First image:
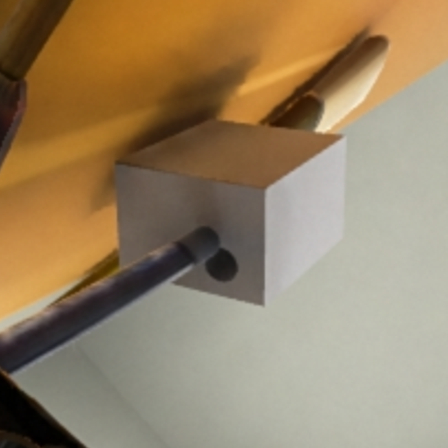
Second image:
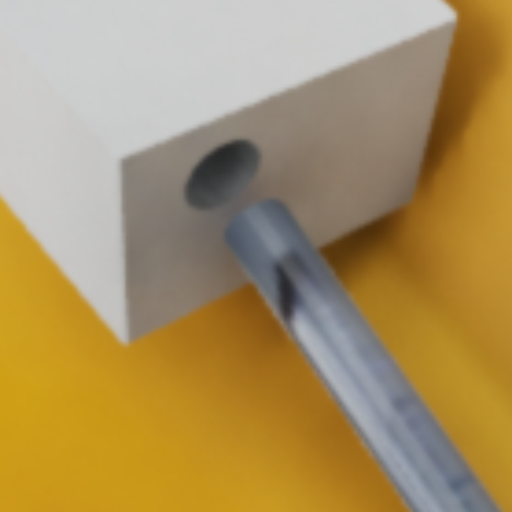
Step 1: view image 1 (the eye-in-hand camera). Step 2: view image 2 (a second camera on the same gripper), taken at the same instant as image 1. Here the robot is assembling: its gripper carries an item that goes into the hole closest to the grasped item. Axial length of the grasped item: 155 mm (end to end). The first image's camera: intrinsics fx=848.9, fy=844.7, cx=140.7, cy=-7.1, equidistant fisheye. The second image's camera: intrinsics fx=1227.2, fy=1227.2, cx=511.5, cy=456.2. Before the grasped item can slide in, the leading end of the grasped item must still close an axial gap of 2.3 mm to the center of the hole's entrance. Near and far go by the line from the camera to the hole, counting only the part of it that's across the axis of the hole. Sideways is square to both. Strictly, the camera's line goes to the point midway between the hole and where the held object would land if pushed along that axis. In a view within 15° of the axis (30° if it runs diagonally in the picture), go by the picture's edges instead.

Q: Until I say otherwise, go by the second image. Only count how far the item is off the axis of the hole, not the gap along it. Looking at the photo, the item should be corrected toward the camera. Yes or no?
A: Yes
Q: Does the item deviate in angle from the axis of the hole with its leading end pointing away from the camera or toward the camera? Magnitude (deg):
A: Toward, 2°
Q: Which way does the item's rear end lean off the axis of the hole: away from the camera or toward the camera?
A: Away
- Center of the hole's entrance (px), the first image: (220, 264)
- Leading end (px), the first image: (205, 241)
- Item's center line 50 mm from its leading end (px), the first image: (71, 318)
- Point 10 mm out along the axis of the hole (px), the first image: (196, 281)
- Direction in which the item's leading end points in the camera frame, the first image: [0.51, -0.02, 0.86]
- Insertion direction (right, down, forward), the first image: [0.58, -0.11, 0.81]
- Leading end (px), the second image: (255, 223)
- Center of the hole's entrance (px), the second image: (223, 175)
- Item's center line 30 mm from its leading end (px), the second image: (422, 461)
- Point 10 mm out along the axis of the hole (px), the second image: (286, 246)
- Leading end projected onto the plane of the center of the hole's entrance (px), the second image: (241, 207)
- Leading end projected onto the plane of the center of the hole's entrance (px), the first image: (210, 237)
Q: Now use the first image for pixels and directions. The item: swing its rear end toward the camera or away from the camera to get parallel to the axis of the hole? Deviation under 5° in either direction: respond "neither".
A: Away
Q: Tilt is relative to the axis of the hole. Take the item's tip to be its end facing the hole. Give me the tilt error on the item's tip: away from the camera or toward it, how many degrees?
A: Away from the camera, 7°
